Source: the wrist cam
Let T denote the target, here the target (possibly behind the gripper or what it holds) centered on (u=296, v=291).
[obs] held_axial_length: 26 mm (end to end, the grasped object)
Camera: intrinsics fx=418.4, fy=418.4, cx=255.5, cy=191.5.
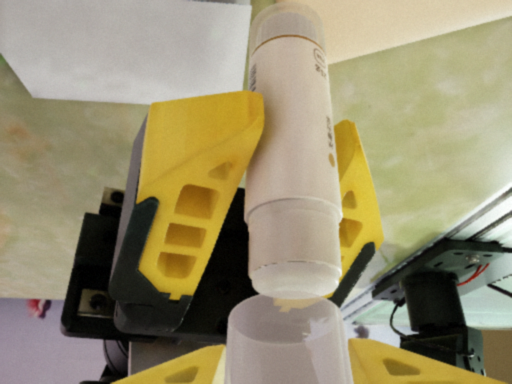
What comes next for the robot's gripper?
Tilt the grasped object's rear end 15° further from the camera, pivoting on its leading end. Shift the grasped object 3 mm to the right and 3 mm further from the camera. Then slide it straight on.
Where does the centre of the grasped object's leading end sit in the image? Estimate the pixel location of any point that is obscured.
(285, 320)
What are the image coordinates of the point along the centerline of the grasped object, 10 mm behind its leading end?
(287, 365)
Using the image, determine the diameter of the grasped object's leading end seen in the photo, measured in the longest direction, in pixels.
114 px
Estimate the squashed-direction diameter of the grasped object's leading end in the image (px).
55 px
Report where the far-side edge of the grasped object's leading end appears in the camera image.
(286, 345)
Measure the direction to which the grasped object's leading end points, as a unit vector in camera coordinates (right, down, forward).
[0.00, -0.71, 0.70]
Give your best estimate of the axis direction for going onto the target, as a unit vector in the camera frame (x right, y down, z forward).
[-0.01, -0.87, 0.49]
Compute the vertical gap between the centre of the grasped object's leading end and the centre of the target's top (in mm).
7 mm
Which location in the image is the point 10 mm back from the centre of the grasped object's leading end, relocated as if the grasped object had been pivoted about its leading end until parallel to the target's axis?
(286, 368)
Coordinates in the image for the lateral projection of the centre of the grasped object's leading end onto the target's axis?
(297, 322)
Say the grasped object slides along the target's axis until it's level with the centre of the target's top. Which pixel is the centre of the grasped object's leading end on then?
(283, 288)
